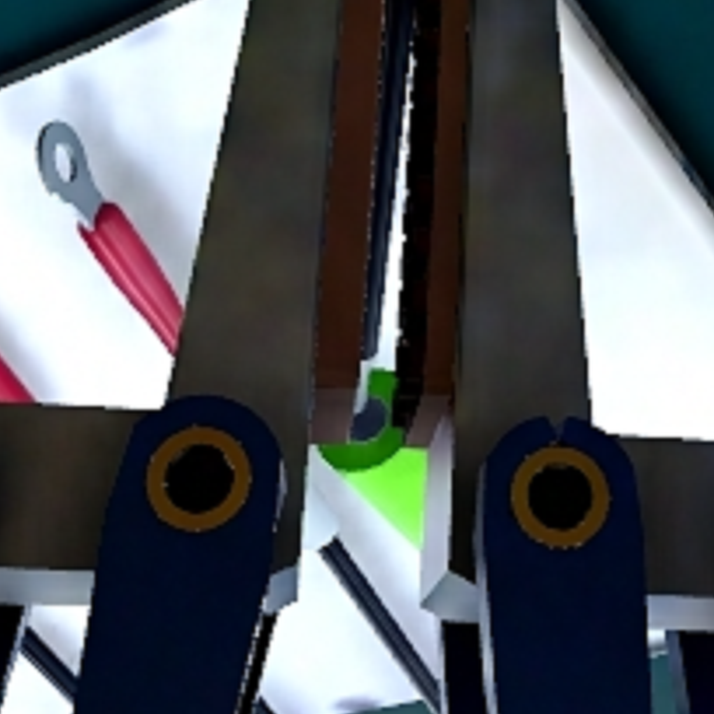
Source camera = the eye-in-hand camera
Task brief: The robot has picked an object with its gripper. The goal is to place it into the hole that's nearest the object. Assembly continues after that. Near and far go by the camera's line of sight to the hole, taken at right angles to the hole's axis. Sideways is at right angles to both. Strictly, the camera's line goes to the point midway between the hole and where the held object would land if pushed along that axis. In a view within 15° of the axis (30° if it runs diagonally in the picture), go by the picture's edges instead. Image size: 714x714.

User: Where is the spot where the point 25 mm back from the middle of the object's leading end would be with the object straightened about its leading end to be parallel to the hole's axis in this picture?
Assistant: (259, 303)

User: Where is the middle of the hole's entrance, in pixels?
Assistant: (364, 418)

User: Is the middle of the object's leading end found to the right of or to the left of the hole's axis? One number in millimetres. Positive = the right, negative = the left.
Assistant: 0.2

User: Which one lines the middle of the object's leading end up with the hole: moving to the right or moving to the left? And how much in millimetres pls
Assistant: 0.2 mm left

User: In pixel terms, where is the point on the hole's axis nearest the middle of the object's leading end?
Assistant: (354, 407)

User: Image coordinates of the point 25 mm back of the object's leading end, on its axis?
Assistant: (370, 250)

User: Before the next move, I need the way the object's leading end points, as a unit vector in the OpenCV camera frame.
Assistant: [-0.13, 0.78, 0.61]

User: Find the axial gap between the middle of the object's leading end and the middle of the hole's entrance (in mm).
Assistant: 3.1

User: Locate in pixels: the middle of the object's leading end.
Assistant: (355, 406)

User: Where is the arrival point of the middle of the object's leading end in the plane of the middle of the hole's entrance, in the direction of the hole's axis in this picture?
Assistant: (365, 417)
